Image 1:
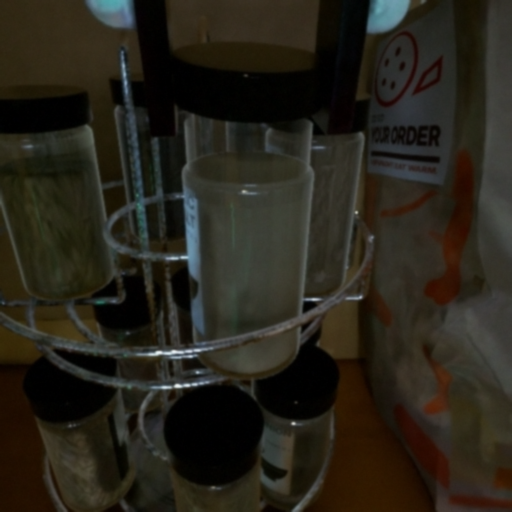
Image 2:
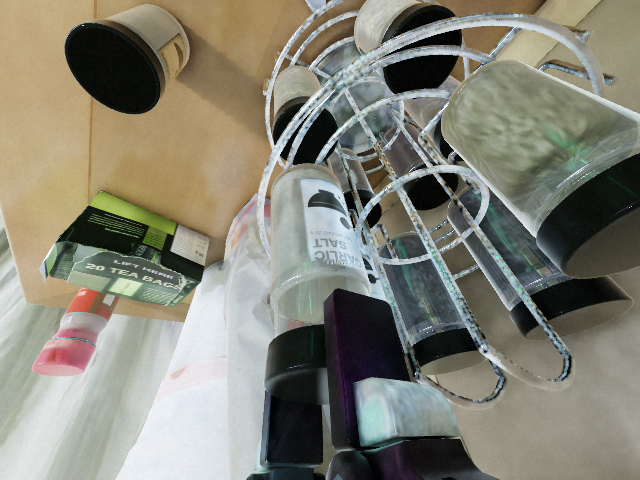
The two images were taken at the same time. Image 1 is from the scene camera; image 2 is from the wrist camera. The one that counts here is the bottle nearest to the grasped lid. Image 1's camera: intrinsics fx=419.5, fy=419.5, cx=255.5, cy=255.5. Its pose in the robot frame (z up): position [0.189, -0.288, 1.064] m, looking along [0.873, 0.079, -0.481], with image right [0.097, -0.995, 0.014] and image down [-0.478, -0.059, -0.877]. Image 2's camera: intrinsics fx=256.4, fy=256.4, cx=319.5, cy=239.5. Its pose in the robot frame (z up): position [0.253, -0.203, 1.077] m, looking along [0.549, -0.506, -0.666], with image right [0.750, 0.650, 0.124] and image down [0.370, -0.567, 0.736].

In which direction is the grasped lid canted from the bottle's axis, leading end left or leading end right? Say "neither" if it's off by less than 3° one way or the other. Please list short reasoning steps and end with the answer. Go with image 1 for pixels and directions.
Leading end at (247, 99)
10 mm back along its center line: (249, 63)
If it were straight, that would be at (247, 63)
The difference has a component of 1.2 px right
At about 3.44 px/mm, that's 1.2 / 3.44 = 0.3 mm
Its rear end leans asin(0.3 / 10) = 2° that way, so its leading end points left
Final answer: neither
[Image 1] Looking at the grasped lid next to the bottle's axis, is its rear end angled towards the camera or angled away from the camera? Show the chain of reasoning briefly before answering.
If it were straight, the grasped lid would be seen about 82° from end-on
It's seen about 75° from end-on
Its rear end leans 82 - 75 = 7° towards the camera, so its leading end points away from the camera
Final answer: towards
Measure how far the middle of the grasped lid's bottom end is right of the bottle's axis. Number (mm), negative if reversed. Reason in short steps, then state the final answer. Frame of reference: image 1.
Leading end at (247, 99), bottle at (248, 165)
Gap along the axis ≈ 20.5 mm
Pushed straight on, it lands at (247, 165)
Its miss has a component of 0.7 px left
Scale that way ≈ 3.06 px/mm
Offset = 0.7 / 3.06 = 0.2 mm
Final answer: -0.2
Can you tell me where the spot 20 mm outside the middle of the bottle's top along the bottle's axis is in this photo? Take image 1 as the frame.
(248, 100)
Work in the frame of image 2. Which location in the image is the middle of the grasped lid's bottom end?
(329, 351)
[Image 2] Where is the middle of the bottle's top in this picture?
(321, 302)
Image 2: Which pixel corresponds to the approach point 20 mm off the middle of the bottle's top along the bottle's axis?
(328, 350)
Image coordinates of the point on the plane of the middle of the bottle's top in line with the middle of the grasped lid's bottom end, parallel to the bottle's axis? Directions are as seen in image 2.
(322, 302)
